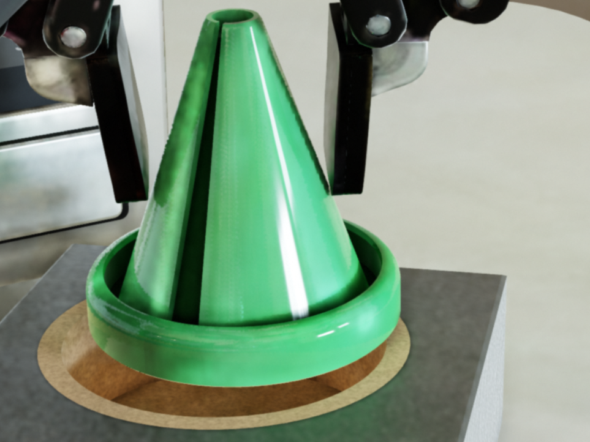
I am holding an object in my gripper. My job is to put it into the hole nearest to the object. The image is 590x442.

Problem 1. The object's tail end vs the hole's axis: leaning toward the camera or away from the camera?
Toward
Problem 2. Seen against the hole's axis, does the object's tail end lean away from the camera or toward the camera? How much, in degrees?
Toward, 3°
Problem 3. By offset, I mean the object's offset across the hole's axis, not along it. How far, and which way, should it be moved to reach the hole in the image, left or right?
5 mm left
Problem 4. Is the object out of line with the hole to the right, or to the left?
right
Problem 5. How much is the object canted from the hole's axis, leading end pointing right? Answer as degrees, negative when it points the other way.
1
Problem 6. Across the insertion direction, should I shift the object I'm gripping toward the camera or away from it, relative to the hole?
I should shift it toward the camera.
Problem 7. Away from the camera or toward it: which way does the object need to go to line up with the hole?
toward
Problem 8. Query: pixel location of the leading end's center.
[245, 310]
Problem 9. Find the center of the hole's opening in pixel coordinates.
[225, 340]
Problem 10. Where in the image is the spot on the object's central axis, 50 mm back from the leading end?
[236, 101]
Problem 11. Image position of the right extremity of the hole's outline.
[386, 335]
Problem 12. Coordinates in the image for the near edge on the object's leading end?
[248, 387]
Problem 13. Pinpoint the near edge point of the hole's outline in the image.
[226, 417]
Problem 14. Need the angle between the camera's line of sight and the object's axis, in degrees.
63°
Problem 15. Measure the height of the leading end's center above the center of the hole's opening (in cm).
0.2 cm
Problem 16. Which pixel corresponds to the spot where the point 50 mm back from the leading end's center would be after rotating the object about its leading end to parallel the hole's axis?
[239, 97]
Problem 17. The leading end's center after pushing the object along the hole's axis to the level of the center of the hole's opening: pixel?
[245, 319]
